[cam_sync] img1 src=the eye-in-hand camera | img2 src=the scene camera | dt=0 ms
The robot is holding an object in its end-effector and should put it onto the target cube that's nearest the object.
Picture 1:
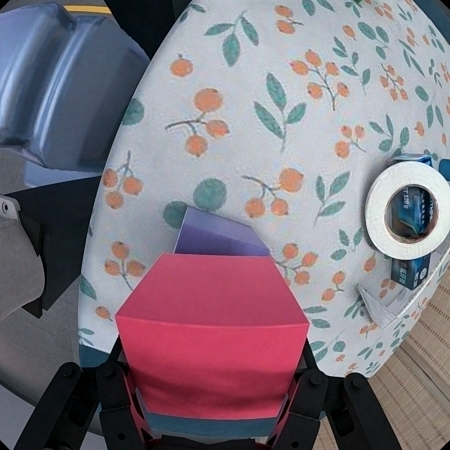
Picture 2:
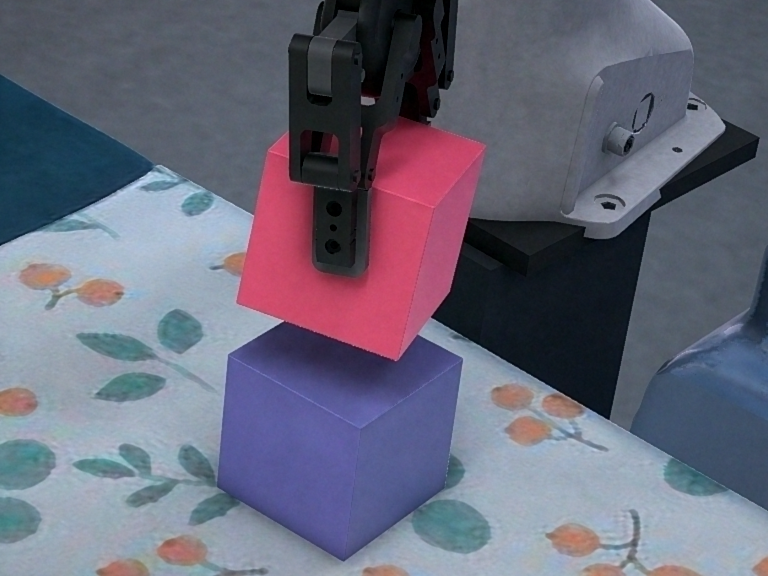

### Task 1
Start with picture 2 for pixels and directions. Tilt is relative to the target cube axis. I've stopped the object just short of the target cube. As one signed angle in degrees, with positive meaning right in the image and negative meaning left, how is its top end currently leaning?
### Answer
5°
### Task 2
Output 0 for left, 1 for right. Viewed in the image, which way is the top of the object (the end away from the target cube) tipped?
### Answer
1
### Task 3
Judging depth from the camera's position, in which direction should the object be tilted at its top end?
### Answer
Toward the camera's position
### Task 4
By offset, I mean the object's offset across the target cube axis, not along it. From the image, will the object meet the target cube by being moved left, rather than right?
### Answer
No
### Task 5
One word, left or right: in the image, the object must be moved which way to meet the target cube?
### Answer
right
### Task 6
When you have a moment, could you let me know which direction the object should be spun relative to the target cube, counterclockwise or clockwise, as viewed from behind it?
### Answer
Clockwise
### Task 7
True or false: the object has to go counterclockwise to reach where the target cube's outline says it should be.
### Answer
False.
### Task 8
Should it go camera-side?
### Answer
Yes.
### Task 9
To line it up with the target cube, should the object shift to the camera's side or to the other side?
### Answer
the camera's side
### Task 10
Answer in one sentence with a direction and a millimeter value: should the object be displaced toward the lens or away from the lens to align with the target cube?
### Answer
It should be displaced 1.6 mm toward the lens.
